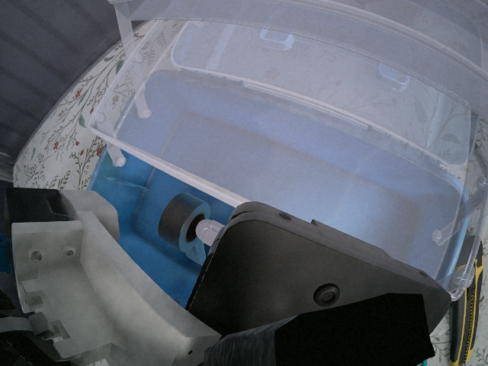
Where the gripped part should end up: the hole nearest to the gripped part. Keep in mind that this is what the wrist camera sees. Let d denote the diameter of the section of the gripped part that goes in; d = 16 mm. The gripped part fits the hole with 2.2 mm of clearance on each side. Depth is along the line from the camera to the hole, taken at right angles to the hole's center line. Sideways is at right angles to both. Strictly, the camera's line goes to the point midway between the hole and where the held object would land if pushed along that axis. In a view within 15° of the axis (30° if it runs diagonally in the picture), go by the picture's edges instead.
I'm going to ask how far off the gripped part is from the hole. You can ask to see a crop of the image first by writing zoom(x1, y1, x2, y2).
zoom(150, 180, 250, 280)
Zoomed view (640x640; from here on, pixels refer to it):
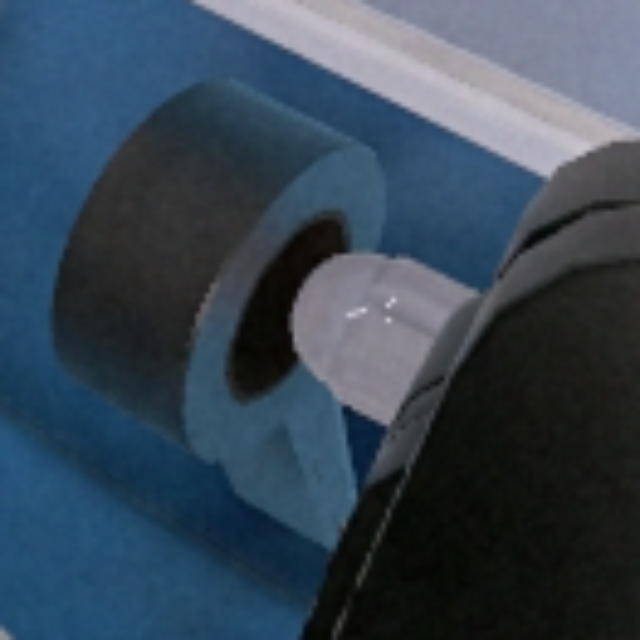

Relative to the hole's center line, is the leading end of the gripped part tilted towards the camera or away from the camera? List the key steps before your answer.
If it were straight, the gripped part would be seen about 68° from end-on
It's seen about 78° from end-on
Its rear end leans 78 - 68 = 10° away from the camera, so its leading end points towards the camera
Answer: towards

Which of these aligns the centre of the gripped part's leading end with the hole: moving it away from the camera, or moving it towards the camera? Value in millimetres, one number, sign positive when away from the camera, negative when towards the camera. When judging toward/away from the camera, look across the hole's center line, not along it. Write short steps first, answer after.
Leading end at (302, 292), hole at (290, 307)
Gap along the axis ≈ 1.7 mm
Pushed straight in, it lands at (288, 284)
Its miss has a component of 12.8 px towards the camera
Scale that way ≈ 3.64 px/mm
Offset = 12.8 / 3.64 = 3.5 mm
Answer: 3.5

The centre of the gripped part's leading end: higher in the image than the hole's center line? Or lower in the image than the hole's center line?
higher
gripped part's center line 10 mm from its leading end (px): (388, 336)
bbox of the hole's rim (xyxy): [232, 219, 345, 394]
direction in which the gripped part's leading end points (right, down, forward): [-0.90, -0.42, 0.11]
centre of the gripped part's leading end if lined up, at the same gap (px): (304, 314)
